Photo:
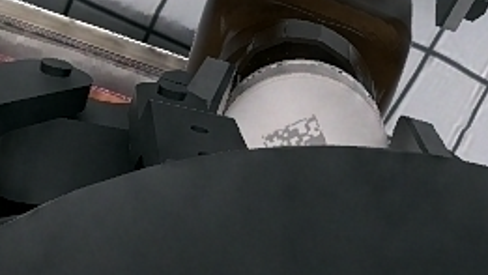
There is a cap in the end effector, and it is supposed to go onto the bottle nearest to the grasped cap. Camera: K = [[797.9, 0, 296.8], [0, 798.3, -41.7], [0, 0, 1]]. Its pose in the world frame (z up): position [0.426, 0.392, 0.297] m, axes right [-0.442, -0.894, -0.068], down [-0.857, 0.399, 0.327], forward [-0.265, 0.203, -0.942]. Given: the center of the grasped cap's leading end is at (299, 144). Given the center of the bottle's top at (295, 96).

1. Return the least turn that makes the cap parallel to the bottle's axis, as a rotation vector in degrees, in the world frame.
[-12, -13, 0]
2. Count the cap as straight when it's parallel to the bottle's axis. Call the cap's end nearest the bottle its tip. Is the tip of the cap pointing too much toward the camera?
No
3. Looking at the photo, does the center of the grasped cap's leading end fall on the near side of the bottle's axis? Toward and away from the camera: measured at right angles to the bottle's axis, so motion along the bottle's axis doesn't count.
no
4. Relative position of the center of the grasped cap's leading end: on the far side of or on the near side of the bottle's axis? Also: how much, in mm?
far side, 1.7 mm
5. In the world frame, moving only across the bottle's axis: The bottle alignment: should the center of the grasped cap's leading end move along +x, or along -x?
+x
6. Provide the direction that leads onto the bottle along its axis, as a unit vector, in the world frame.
[0.00, 0.00, -1.00]
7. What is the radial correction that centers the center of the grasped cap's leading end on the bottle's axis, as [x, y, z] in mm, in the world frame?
[2.7, 1.0, 0.0]
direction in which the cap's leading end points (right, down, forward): [-0.01, -0.04, 1.00]
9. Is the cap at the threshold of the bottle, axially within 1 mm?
no
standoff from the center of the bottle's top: 18.3 mm
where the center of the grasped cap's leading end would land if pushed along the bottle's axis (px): (304, 104)
